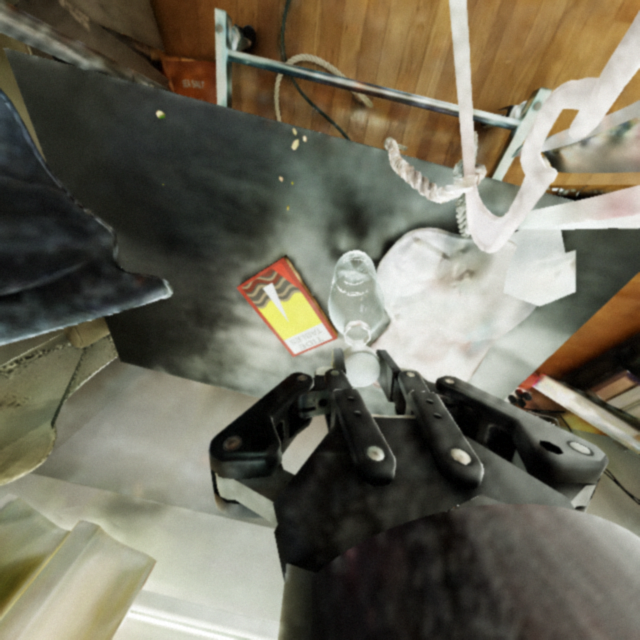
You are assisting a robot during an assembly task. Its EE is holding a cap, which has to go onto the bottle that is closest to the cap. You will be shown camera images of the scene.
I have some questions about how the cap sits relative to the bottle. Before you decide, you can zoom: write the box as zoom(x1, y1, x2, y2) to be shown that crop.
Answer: zoom(310, 290, 410, 390)
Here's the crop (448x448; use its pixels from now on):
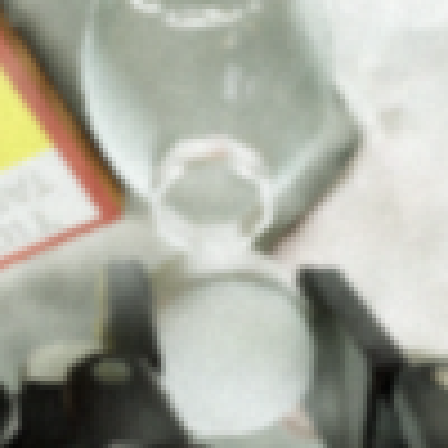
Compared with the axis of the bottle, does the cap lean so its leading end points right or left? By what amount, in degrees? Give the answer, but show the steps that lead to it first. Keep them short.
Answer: Leading end at [215, 323]
10 mm back along its center line: [226, 351]
If it were straight, that would be at [216, 365]
The difference has a component of 10.1 px right
At about 6.31 px/mm, that's 10.1 / 6.31 = 1.6 mm
Its back end leans asin(1.6 / 10) = 9° that way, so its leading end points left
Answer: 9° left
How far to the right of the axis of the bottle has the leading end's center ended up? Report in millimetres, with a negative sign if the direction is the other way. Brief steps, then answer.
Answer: Leading end at [215, 323], bottle at [211, 208]
Gap along the axis ≈ 33.3 mm
Pushed straight on, it lands at [212, 210]
Its miss has a component of 1.2 px right
Scale that way ≈ 5.09 px/mm
Offset = 1.2 / 5.09 = 0.2 mm
Answer: 0.2
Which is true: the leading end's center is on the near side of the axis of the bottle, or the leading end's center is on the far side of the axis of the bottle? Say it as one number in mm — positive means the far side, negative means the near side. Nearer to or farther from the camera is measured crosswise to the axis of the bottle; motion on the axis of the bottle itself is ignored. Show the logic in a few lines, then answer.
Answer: Leading end at [215, 323], bottle at [211, 208]
Gap along the axis ≈ 33.3 mm
Pushed straight on, it lands at [212, 210]
Its miss has a component of 1.8 px to the far side
Scale that way ≈ 4.12 px/mm
Offset = 1.8 / 4.12 = 0.4 mm
Answer: 0.4
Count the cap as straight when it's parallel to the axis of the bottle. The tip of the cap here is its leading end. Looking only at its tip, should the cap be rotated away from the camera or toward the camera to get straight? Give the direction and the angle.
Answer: Toward the camera, 15°
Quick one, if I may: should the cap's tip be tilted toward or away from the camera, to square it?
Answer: Toward
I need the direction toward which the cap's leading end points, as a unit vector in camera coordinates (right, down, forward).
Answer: [-0.01, -0.26, 0.96]
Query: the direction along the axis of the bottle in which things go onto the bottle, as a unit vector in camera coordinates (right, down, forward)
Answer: [0.13, -0.51, 0.85]
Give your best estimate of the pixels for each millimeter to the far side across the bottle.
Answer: 4.1
